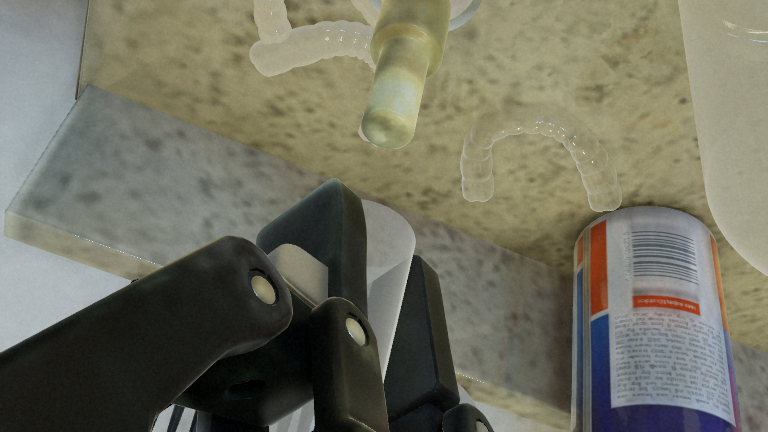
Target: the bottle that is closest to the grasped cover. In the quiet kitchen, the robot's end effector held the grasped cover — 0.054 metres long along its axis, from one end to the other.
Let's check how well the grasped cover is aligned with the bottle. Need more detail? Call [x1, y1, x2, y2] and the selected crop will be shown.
[250, 70, 520, 340]
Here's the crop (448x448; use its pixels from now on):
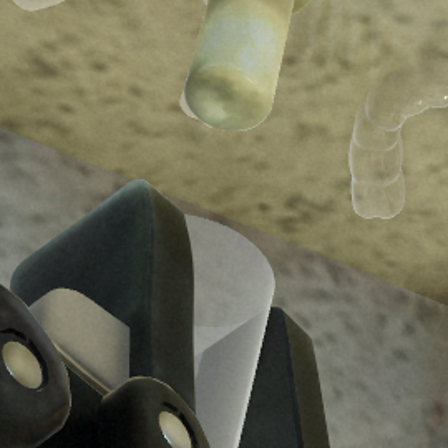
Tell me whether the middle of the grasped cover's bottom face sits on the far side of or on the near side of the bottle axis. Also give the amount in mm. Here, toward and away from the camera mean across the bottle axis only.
Far side, 4.3 mm
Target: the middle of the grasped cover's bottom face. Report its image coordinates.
(189, 272)
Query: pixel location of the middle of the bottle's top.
(226, 102)
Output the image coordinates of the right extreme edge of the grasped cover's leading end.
(273, 293)
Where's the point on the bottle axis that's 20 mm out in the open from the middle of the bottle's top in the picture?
(200, 210)
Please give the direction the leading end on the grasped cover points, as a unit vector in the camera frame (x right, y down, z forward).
[0.18, -0.74, 0.65]
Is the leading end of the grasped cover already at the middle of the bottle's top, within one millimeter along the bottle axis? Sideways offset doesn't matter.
No
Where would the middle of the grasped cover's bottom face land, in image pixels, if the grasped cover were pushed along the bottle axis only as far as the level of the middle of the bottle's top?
(224, 125)
